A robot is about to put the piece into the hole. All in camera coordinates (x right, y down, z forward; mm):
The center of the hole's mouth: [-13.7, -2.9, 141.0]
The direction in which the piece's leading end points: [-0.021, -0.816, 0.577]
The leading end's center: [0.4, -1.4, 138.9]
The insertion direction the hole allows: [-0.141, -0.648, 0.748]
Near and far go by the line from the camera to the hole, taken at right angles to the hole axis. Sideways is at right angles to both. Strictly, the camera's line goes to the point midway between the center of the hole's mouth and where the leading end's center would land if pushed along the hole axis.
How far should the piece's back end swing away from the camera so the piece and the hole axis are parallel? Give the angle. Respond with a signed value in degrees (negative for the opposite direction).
-13
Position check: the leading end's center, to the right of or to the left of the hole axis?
right
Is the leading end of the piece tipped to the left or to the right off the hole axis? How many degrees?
8° right
